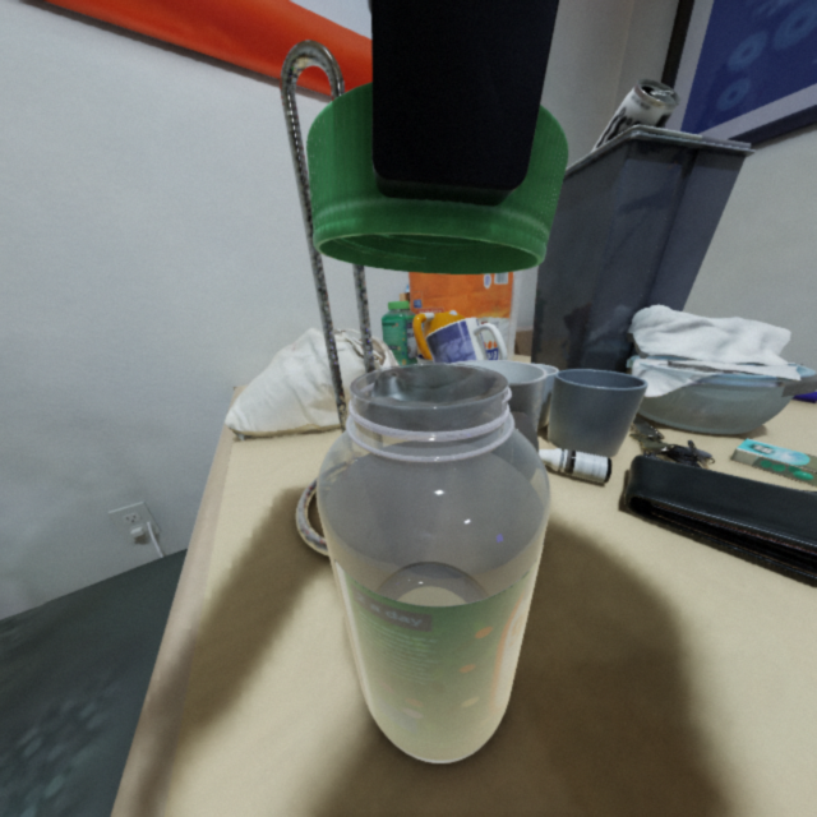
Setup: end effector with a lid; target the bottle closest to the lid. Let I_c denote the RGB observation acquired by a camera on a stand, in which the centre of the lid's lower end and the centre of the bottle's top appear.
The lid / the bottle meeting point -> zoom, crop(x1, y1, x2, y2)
crop(260, 90, 640, 470)
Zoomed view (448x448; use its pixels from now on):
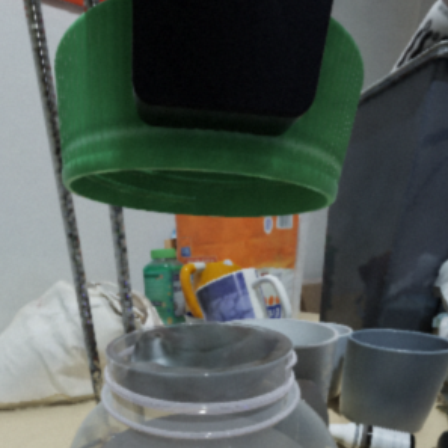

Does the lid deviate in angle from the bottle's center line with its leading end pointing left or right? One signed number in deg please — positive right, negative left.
-6

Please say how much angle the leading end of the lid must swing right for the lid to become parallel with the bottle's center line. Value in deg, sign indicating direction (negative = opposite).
6
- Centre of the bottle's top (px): (196, 340)
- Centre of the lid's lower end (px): (196, 201)
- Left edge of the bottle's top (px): (107, 343)
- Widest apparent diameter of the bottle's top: 188 px
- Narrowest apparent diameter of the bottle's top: 52 px
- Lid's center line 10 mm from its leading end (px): (200, 149)
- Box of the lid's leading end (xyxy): [63, 167, 334, 217]
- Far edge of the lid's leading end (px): (196, 215)
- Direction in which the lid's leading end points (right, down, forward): [-0.06, 0.92, 0.40]
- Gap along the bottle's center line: 32.9 mm
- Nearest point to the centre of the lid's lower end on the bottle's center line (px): (193, 199)
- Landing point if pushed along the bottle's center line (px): (199, 337)
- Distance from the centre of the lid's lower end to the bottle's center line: 2.5 mm
